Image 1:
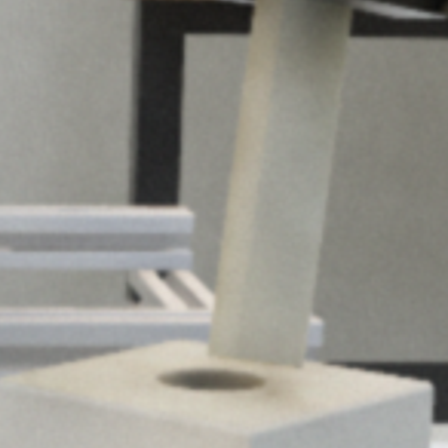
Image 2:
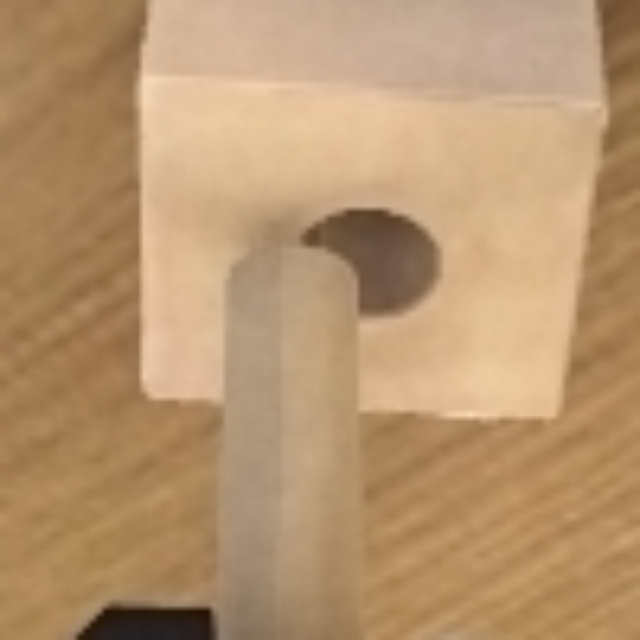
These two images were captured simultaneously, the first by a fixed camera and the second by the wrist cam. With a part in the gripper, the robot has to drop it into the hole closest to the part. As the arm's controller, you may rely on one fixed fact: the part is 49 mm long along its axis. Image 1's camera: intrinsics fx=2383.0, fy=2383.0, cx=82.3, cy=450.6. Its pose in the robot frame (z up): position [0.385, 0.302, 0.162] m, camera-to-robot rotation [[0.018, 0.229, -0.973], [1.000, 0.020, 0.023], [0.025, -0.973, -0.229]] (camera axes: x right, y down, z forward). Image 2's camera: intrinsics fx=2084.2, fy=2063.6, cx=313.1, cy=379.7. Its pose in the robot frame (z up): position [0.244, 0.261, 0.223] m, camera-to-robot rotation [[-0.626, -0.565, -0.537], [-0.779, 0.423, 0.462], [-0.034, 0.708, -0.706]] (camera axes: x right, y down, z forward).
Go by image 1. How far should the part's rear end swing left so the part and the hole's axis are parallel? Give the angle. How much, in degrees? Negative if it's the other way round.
6
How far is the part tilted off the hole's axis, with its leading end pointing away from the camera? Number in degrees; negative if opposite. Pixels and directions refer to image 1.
-12
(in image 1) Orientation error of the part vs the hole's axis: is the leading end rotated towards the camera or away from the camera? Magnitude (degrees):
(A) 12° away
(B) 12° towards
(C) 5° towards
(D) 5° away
B
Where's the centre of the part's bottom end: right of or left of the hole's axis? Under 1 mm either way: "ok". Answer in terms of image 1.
Right
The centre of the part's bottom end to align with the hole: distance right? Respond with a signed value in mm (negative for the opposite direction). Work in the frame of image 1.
-3.8
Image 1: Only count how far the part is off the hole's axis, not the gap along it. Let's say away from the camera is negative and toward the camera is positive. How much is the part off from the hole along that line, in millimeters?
+3.2 mm
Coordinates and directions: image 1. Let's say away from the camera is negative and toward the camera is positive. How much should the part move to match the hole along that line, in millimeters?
-3.2 mm
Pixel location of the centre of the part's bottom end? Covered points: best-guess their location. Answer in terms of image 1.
x=254, y=362
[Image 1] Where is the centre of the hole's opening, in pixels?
x=212, y=379
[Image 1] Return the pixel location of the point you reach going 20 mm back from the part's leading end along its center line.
x=285, y=141
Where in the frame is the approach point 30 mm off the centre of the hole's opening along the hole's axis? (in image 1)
x=224, y=48
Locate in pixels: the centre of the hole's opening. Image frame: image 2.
x=366, y=266
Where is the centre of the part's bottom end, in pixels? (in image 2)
x=291, y=282
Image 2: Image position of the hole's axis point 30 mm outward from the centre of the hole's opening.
x=358, y=613
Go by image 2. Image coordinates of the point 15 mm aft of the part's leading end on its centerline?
x=290, y=477
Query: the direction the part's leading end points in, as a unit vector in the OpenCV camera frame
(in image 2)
[0.00, -0.85, 0.53]
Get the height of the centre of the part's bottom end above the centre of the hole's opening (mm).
2.4
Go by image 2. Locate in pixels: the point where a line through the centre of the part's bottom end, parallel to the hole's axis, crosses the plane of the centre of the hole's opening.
x=293, y=259
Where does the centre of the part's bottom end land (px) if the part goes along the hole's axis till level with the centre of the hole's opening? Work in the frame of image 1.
x=253, y=387
